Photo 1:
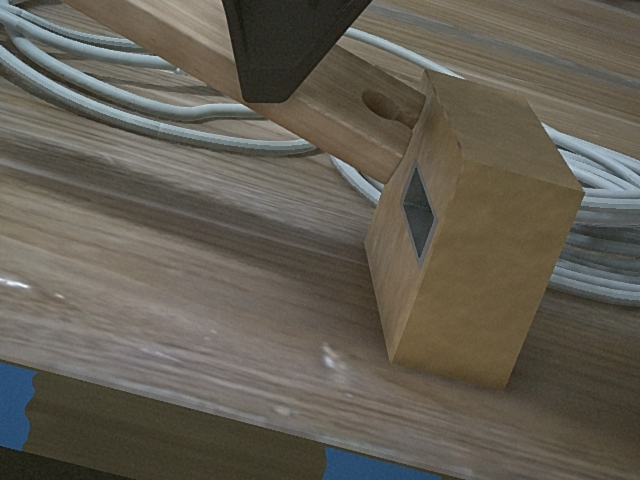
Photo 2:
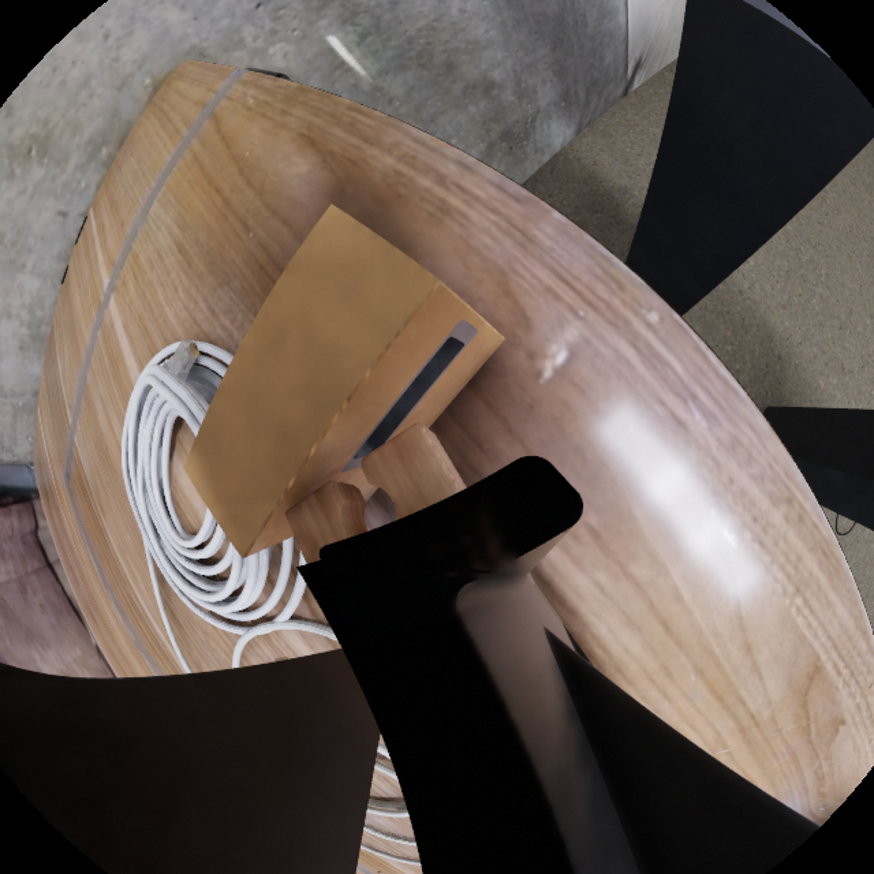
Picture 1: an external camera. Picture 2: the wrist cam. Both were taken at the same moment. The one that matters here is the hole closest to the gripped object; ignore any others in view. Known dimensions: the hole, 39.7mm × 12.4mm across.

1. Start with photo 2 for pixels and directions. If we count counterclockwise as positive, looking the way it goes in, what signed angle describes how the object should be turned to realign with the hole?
14°
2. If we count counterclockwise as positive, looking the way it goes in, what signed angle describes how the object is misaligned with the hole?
-14°
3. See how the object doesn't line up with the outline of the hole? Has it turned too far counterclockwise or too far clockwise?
clockwise
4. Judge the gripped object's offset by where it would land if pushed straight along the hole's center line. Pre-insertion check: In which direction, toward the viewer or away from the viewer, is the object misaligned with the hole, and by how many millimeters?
Toward the viewer, 6 mm
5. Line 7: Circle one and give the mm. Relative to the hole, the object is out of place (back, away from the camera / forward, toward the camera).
Forward, toward the camera, 6 mm
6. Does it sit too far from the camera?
No.
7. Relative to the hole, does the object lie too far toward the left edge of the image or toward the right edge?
It lies too far toward the left edge.
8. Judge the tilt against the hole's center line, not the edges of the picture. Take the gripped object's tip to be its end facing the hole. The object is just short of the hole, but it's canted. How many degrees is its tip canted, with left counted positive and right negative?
-15°
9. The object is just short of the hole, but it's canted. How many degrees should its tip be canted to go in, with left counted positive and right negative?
+15°
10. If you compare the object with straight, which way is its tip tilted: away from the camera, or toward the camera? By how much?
Away from the camera, 6 degrees
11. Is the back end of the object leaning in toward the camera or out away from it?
toward
